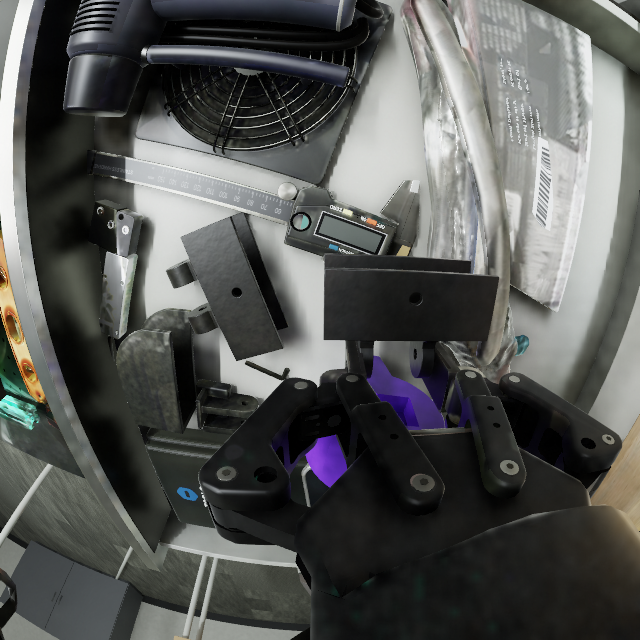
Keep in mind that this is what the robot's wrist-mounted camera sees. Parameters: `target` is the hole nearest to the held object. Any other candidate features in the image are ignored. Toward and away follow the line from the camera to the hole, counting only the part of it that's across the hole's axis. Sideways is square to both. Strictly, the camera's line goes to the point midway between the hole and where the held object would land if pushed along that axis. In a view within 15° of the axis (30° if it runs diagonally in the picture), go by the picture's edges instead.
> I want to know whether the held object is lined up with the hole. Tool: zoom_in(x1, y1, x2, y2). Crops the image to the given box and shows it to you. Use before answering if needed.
zoom_in(260, 230, 520, 490)
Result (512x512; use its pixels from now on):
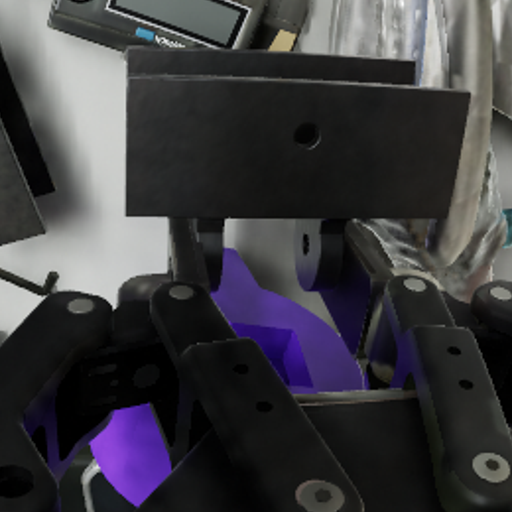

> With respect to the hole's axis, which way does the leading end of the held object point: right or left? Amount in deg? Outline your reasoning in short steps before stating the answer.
Leading end at (256, 285)
50 mm back along its center line: (277, 97)
If it were straight, that would be at (313, 104)
The difference has a component of 36.2 px left
At about 4.31 px/mm, that's 36.2 / 4.31 = 8.4 mm
Its tail end leans asin(8.4 / 50) = 10° that way, so its leading end points right
Answer: right, 10°

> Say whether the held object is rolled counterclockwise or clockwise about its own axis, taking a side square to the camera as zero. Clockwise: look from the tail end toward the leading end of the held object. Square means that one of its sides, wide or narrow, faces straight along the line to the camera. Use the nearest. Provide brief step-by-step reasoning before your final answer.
Across its leading end, its midline runs from (187, 285) to (322, 284)
Square to the camera, that would run from (188, 276) to (324, 293)
So it's rolled about 14° counterclockwise
Answer: counterclockwise
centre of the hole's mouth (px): (241, 350)
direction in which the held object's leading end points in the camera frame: [-0.02, 0.93, 0.38]
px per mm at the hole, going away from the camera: 2.1
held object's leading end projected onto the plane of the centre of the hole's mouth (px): (234, 348)
